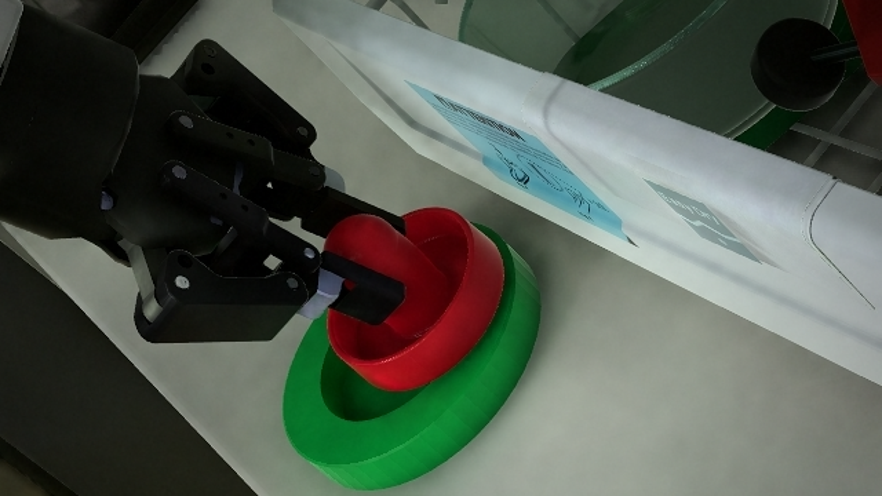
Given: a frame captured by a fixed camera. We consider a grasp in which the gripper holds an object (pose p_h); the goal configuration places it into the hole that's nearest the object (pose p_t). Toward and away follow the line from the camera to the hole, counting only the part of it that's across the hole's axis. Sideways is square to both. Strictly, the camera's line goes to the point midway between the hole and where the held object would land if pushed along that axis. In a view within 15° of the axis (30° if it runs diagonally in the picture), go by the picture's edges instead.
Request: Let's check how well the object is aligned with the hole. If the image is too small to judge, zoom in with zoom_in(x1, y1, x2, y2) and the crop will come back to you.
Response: zoom_in(230, 136, 590, 496)
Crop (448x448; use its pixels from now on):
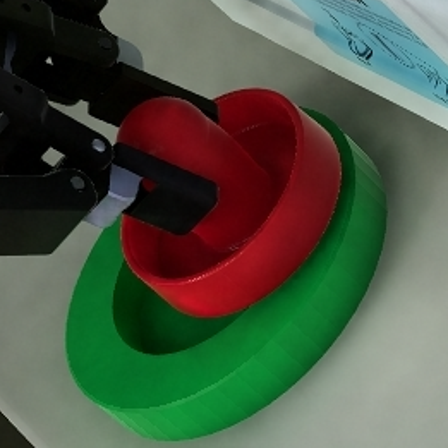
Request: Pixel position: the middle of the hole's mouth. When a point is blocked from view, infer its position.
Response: (204, 253)
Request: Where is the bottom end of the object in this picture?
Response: (248, 217)
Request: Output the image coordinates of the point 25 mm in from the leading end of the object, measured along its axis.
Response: (200, 176)
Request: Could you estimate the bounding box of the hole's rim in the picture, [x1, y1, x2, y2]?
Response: [113, 155, 300, 354]
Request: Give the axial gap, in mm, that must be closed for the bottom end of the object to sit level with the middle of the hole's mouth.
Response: 3 mm
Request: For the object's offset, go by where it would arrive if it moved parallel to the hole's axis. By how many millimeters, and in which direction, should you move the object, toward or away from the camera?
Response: 9 mm away from the camera
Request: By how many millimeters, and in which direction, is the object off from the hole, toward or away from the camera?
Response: 9 mm toward the camera
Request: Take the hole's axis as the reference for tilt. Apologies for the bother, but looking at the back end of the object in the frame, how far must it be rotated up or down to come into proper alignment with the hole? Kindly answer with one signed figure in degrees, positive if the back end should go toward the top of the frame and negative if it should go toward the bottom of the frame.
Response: +2°
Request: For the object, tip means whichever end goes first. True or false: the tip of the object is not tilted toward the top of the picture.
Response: False
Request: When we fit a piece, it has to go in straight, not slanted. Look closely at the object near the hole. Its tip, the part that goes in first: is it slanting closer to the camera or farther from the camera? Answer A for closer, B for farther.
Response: B
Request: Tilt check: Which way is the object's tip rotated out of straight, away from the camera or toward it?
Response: The tip is rotated 3° away from the camera.
